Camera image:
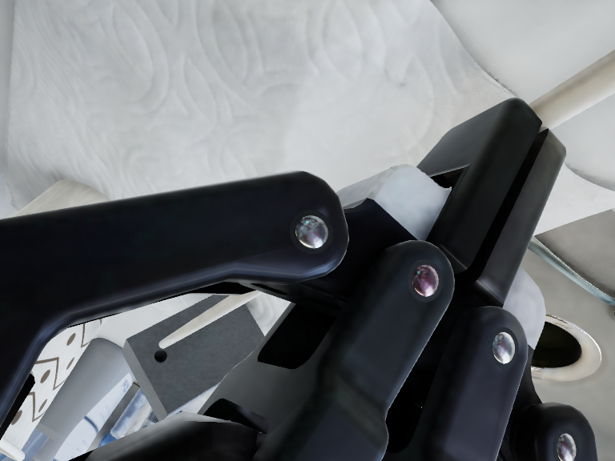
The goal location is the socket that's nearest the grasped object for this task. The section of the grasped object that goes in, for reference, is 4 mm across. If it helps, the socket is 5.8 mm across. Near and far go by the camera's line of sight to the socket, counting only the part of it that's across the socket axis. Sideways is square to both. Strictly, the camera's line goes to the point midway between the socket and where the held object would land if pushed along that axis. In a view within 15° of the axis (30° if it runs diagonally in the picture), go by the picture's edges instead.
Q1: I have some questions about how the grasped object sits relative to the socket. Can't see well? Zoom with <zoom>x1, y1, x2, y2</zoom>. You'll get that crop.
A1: <zoom>110, 280, 210, 380</zoom>
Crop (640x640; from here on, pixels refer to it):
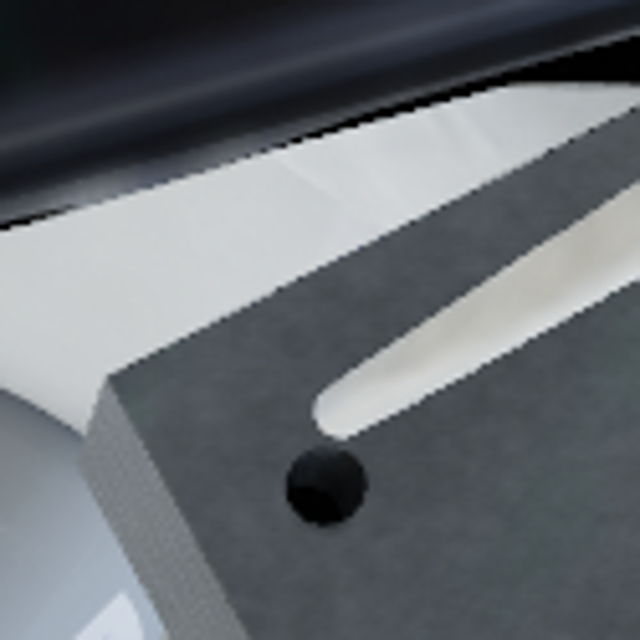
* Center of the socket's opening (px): (326, 485)
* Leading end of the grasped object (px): (336, 413)
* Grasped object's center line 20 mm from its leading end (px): (457, 340)
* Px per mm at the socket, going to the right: 13.7
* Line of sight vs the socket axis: 15 degrees
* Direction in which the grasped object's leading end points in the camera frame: [-0.58, 0.39, 0.71]
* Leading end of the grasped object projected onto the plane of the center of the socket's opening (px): (291, 494)
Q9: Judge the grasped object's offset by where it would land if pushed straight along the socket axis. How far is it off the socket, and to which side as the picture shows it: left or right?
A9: 1.9 mm to the left
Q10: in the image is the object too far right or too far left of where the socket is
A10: too far left
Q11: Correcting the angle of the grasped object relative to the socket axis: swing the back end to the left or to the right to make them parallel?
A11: Left
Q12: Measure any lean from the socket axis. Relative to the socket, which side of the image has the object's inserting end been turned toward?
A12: Left
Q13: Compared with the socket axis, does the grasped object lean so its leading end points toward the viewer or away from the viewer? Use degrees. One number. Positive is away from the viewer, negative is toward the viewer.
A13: -6
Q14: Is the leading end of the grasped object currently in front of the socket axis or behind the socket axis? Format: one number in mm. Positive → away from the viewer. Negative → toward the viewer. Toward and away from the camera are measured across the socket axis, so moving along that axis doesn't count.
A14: -1.7
